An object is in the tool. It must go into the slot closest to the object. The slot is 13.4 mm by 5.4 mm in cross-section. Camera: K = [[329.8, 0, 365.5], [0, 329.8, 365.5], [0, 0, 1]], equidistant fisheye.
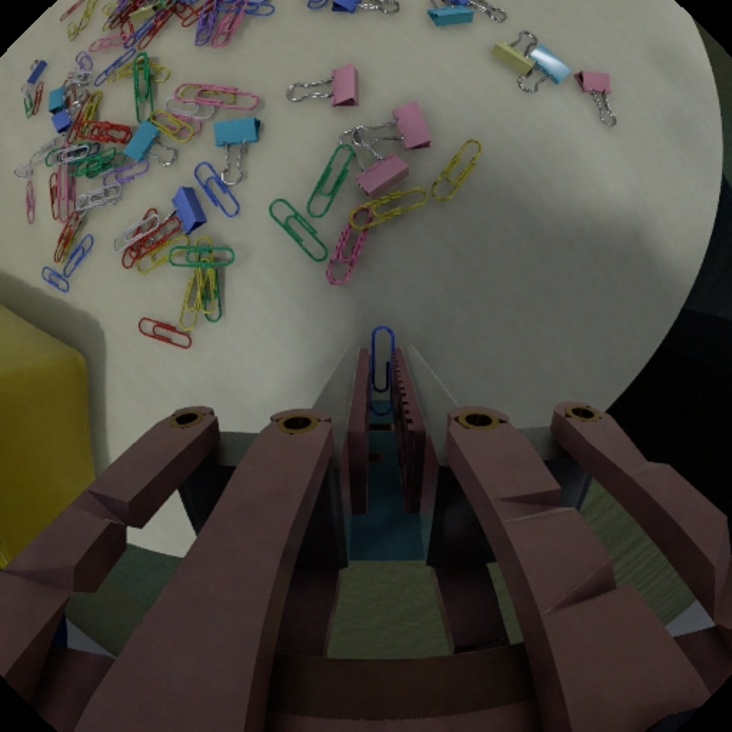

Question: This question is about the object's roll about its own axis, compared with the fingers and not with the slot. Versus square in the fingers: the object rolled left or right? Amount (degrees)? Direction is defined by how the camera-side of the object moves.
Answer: 8° left
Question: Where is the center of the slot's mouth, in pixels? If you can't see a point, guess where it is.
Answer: (374, 426)
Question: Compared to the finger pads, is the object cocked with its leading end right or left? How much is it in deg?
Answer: 0°
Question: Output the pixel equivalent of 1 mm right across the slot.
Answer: 2.8
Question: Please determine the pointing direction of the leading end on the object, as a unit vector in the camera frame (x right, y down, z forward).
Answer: [0.02, 0.90, 0.44]
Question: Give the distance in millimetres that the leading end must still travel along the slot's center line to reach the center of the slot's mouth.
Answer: 5 mm
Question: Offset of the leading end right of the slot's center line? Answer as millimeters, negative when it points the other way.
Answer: 2
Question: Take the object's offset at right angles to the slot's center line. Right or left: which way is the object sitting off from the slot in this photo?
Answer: right
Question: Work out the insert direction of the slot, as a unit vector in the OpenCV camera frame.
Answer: [0.01, 0.96, 0.28]
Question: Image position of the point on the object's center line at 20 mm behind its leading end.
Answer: (380, 365)
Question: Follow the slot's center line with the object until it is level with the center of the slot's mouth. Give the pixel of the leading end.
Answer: (380, 426)
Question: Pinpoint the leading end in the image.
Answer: (380, 415)
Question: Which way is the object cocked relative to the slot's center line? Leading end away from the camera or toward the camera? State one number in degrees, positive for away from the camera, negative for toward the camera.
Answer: 10
